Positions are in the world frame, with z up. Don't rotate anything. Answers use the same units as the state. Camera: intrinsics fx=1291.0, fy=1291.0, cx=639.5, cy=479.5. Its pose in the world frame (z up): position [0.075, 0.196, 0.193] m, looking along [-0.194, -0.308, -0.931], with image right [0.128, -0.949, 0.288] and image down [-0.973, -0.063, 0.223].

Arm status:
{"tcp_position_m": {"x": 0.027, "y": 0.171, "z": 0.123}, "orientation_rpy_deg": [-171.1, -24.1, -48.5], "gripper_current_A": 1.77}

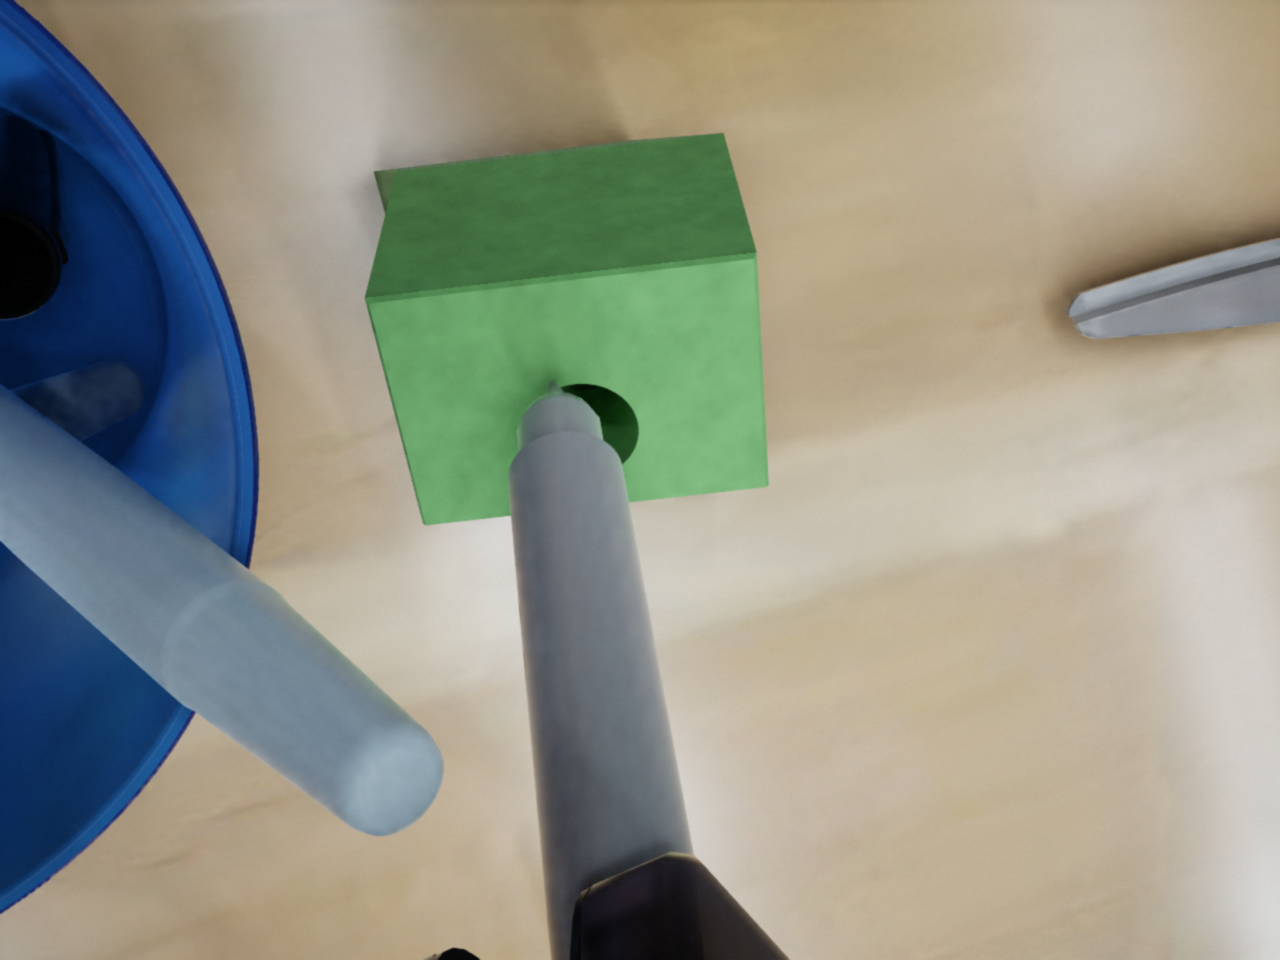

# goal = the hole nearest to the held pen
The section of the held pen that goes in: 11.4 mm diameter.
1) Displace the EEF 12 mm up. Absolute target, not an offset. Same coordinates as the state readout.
{"x": 0.027, "y": 0.171, "z": 0.135}
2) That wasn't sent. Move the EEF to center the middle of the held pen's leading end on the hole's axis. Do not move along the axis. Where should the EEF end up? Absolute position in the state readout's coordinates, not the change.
{"x": 0.022, "y": 0.167, "z": 0.121}
